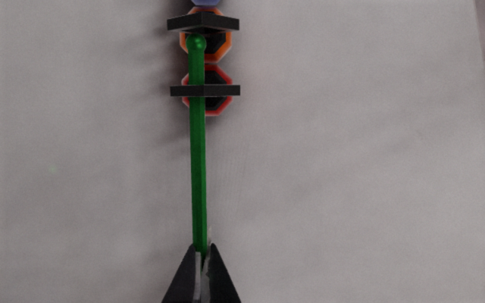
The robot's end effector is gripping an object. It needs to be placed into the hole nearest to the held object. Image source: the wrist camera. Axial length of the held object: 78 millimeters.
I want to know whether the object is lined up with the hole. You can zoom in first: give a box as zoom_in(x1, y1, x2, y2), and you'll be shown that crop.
zoom_in(130, 0, 280, 150)
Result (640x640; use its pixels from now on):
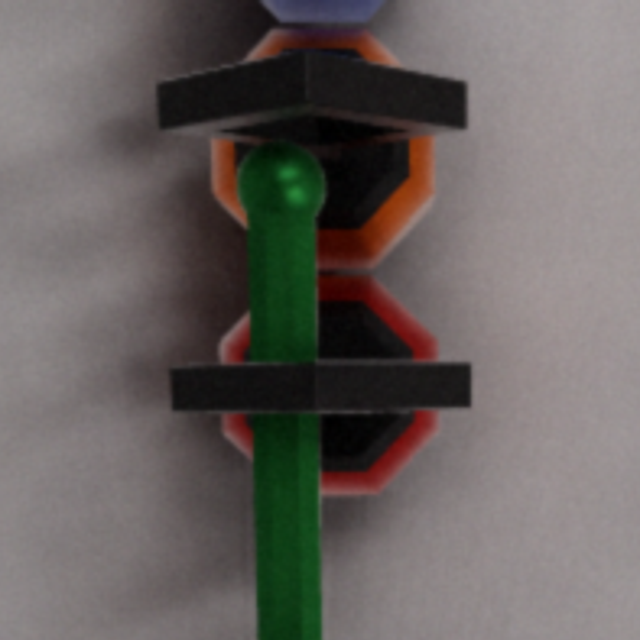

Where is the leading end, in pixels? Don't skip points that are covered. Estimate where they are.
[280, 140]

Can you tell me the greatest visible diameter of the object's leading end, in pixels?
81 px

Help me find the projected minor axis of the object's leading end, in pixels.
12 px

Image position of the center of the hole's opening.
[313, 130]

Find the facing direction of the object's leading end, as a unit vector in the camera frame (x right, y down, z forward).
[0.00, -0.99, -0.17]

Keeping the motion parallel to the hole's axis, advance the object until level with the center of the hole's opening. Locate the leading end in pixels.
[279, 121]

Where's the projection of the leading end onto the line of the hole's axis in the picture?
[314, 148]

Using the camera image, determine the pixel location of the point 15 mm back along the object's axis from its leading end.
[285, 393]

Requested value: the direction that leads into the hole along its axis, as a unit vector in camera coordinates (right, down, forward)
[-0.01, -0.99, -0.17]

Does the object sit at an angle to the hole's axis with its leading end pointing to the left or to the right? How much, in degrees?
Right, 0.8°

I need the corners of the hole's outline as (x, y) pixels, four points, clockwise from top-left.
[216, 130], [309, 113], [410, 129], [317, 144]

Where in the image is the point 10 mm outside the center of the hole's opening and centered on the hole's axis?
[319, 294]

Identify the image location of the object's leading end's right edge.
[320, 141]

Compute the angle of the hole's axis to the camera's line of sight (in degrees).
81.1°

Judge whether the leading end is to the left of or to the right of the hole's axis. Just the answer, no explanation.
Left

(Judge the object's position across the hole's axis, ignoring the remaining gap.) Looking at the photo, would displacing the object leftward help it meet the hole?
No

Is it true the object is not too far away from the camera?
Yes

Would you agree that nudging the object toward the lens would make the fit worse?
Yes

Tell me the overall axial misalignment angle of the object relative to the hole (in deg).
0.8°
